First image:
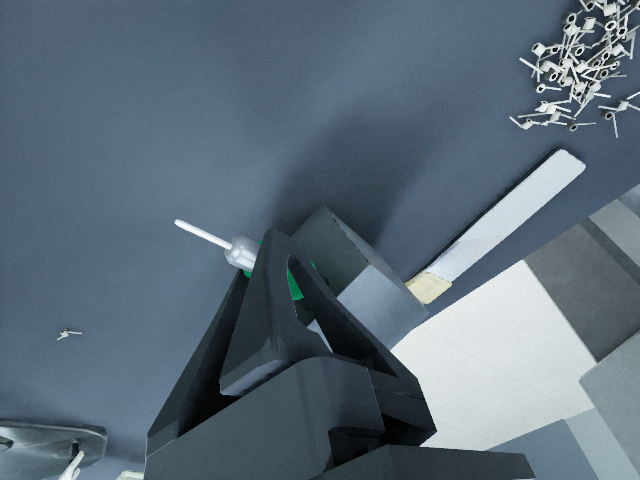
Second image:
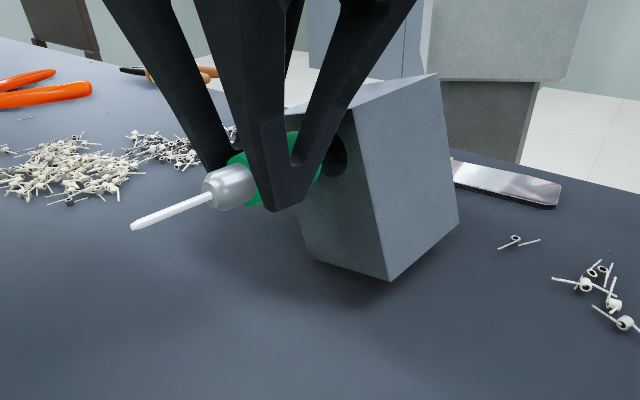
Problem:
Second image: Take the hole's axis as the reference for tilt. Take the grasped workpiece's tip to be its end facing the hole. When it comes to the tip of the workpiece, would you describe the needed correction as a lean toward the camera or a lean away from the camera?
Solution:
Toward
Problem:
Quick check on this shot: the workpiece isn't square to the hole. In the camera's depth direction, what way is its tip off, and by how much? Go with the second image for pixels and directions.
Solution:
Away from the camera, 7°
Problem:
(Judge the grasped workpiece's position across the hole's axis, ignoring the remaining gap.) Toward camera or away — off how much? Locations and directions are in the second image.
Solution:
1.7 mm away from the camera.
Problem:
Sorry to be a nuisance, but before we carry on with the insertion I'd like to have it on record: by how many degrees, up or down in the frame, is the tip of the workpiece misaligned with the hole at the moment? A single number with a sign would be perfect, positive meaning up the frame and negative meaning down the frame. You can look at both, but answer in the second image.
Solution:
-2°
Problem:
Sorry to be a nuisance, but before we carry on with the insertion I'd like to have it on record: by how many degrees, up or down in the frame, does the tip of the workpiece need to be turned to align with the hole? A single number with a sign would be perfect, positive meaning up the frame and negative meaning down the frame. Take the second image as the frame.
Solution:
+2°
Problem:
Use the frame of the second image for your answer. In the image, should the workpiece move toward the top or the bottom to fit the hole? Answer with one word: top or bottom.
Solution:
bottom
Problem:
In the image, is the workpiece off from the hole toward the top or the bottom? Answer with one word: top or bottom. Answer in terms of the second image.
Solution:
top
